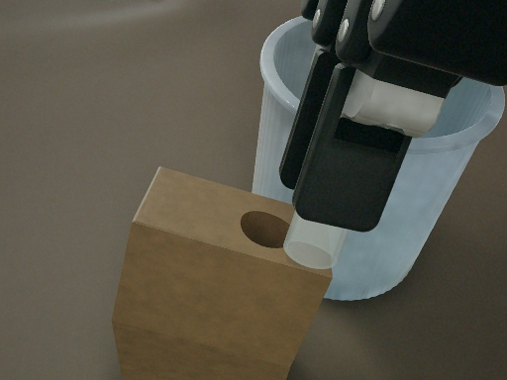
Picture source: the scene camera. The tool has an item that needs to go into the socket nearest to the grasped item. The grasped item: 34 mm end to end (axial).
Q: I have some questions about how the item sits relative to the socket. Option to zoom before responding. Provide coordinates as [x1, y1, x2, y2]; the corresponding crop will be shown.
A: [210, 120, 470, 380]
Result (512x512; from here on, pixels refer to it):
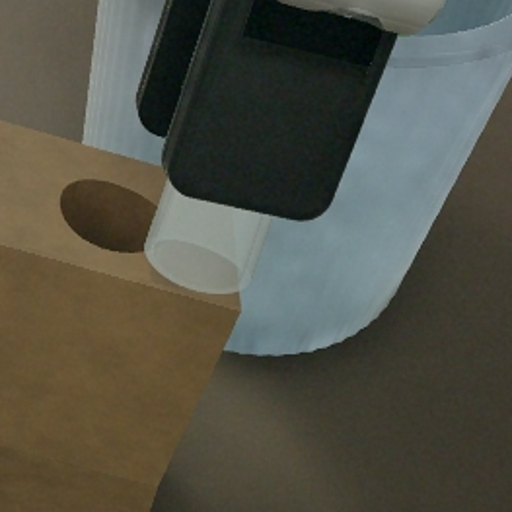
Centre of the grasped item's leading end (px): (195, 264)
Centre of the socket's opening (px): (114, 215)
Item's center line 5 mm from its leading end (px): (206, 234)
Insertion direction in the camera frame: [-0.28, 0.82, 0.50]
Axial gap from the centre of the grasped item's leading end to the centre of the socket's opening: 2.6 mm
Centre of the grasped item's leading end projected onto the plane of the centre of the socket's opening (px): (189, 278)
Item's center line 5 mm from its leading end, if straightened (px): (207, 237)
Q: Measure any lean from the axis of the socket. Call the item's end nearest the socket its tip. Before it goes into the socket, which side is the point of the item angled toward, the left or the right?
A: It's angled toward the right.
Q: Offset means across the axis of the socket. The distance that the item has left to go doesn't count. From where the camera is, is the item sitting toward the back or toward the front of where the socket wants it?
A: front
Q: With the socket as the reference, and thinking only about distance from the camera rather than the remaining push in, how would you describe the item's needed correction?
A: Further from the camera
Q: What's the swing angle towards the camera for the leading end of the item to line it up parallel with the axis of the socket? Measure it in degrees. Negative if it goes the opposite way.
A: -9
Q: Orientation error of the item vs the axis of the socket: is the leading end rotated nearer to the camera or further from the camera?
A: Nearer
